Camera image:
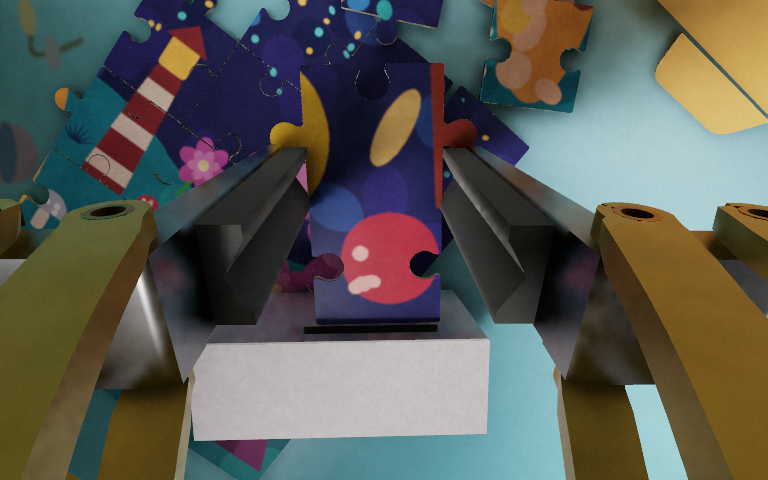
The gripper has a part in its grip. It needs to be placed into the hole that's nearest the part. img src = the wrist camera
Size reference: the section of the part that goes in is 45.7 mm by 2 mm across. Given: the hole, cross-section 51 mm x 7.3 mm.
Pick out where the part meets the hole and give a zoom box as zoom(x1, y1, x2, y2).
zoom(250, 0, 650, 400)
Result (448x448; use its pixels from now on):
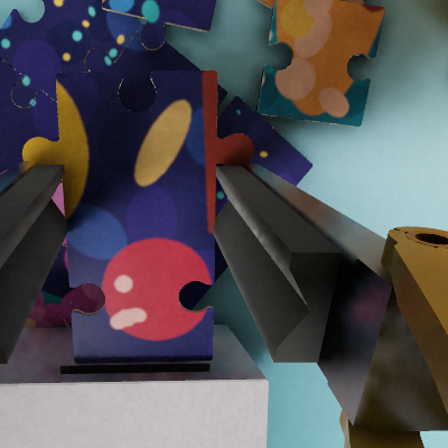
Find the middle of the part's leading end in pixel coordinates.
[143, 361]
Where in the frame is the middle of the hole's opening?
[135, 368]
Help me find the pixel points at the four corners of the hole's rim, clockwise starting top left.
[59, 365], [210, 363], [213, 371], [55, 374]
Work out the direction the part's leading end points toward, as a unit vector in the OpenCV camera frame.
[0.02, 0.97, 0.23]
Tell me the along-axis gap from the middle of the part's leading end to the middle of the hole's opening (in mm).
2.5 mm
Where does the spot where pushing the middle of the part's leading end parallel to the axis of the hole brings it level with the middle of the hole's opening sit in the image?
[143, 368]
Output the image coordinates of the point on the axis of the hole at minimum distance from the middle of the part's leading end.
[135, 361]
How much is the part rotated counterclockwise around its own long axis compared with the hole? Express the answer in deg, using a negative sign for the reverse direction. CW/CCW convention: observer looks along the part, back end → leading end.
-1
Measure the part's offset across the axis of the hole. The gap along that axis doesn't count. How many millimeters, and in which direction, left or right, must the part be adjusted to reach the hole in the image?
2.8 mm, left
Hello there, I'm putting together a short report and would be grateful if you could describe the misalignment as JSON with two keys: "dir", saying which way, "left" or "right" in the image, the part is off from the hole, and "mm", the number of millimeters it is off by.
{"dir": "right", "mm": 2.8}
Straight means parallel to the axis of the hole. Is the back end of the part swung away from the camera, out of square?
No
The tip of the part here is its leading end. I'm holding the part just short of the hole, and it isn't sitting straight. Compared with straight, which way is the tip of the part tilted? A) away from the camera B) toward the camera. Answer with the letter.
A
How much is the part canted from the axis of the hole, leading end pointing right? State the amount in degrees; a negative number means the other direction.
1
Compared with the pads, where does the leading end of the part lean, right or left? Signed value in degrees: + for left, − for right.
-2
